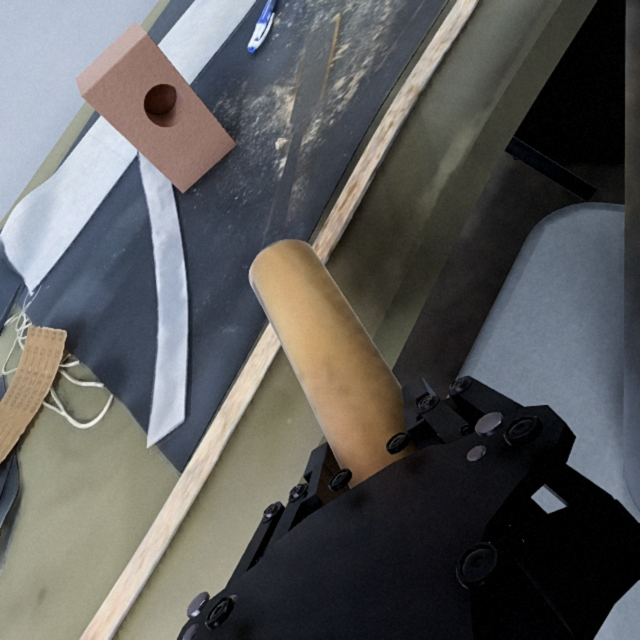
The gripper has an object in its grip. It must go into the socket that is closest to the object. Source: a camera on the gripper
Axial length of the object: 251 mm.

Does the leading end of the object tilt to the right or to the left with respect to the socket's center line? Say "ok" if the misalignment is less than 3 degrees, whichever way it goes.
ok
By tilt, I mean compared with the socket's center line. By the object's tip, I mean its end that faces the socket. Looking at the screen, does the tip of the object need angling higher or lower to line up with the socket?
Lower
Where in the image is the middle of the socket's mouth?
(165, 106)
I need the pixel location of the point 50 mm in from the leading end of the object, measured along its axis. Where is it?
(326, 346)
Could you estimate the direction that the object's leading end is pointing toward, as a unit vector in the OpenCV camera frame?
[-0.41, -0.72, 0.55]
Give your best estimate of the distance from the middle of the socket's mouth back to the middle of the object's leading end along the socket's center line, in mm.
236 mm
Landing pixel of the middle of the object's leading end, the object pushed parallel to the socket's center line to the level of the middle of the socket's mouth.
(164, 106)
